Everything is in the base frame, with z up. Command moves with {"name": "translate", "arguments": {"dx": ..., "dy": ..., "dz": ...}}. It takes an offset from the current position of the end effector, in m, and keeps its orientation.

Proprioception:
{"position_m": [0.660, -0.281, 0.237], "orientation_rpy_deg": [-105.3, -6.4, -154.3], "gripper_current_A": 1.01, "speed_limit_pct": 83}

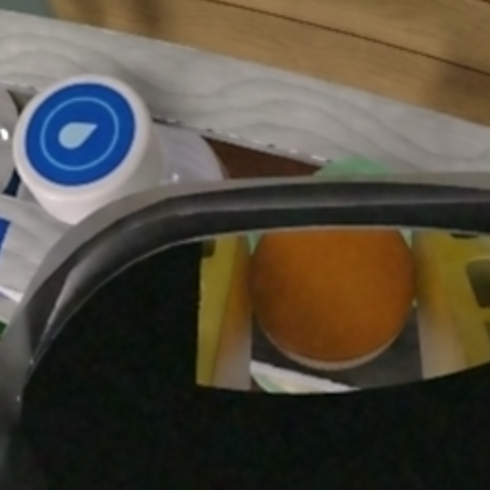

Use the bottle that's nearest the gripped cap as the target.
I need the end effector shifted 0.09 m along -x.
{"name": "translate", "arguments": {"dx": -0.090, "dy": 0.000, "dz": 0.000}}
